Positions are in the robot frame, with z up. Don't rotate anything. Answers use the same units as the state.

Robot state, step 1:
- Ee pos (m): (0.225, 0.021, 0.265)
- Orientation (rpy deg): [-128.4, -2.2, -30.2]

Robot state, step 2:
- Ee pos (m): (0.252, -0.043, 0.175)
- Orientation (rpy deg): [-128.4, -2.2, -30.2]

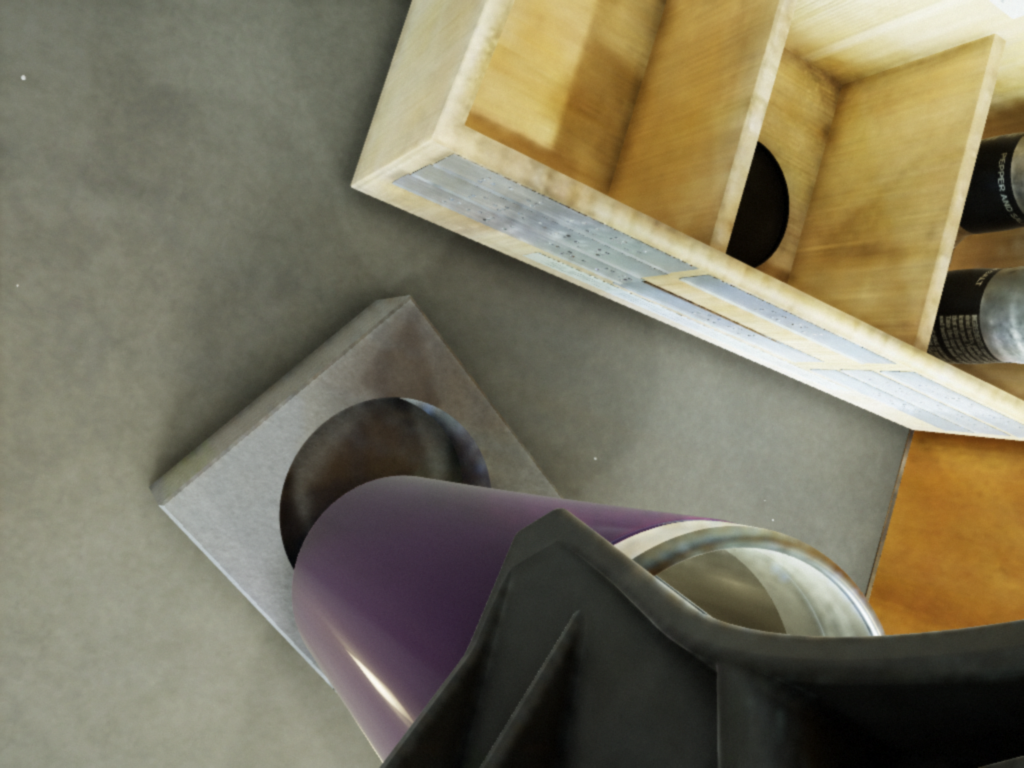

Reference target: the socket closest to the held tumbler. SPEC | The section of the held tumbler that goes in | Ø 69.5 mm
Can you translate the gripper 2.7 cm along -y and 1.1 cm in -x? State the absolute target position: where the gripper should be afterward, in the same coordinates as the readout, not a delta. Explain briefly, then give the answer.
Now at (0.252, -0.043, 0.175)
Move by (-0.011, -0.027, 0.000)
x: 0.252 - 0.011 = 0.241
y: -0.043 - 0.027 = -0.070
z: 0.175 + 0.000 = 0.175
So: (0.241, -0.070, 0.175)

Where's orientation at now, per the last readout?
[-128.4, -2.2, -30.2]
